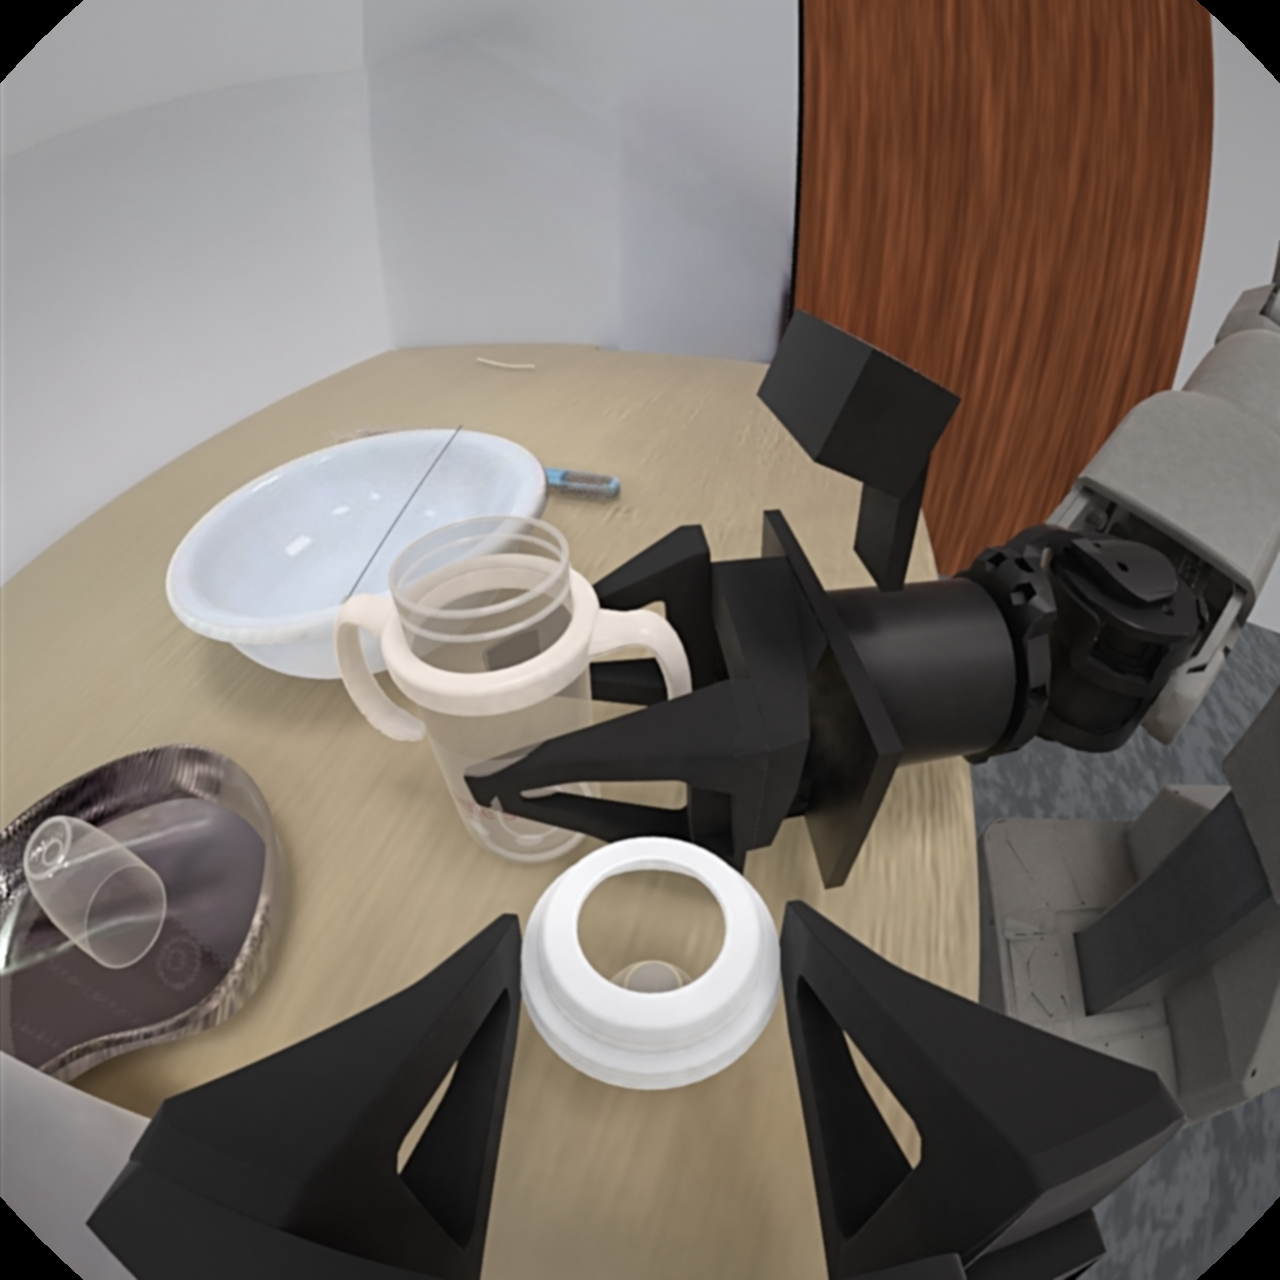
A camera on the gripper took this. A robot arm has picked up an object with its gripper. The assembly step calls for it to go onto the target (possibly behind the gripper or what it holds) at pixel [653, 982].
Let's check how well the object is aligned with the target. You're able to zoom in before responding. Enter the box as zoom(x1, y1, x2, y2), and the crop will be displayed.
zoom(400, 780, 840, 1220)
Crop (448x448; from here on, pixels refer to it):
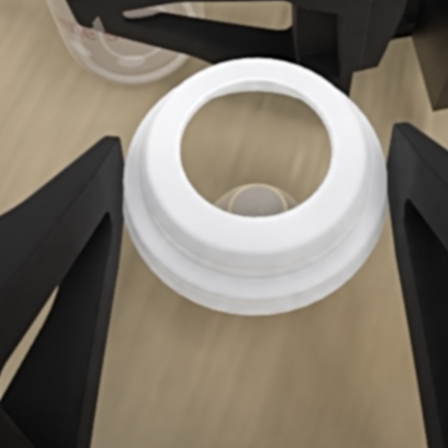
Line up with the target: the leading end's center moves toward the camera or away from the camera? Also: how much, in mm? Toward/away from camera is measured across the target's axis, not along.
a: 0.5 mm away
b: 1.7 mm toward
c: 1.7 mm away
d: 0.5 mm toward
b
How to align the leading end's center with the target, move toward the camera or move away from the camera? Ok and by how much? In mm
Toward, 1.7 mm
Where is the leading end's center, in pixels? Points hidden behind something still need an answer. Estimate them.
(255, 190)
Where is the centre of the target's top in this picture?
(258, 205)
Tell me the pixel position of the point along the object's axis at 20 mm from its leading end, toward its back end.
(256, 153)
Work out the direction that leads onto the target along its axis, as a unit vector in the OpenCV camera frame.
[0.00, 0.76, 0.65]
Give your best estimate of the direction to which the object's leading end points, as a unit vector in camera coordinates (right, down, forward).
[0.00, 0.77, 0.64]
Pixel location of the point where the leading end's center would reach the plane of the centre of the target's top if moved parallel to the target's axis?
(254, 198)
